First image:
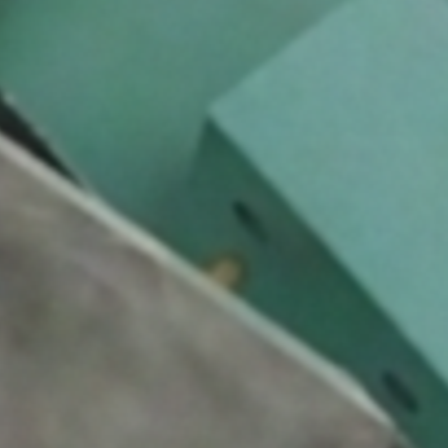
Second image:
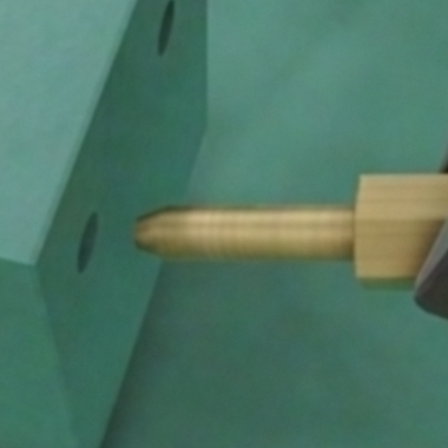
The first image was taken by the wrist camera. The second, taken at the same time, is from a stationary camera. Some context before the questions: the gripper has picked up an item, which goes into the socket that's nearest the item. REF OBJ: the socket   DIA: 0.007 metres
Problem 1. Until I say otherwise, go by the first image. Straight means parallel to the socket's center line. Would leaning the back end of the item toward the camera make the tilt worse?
Yes
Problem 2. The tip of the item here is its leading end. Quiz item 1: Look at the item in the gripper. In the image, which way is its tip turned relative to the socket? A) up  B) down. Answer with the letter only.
A
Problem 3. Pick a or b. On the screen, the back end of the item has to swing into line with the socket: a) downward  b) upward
b
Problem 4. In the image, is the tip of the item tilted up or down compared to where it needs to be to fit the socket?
up
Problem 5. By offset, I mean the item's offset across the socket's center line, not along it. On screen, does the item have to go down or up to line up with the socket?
Up
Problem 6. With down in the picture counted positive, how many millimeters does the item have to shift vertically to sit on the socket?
-2.9 mm
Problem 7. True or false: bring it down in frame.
False
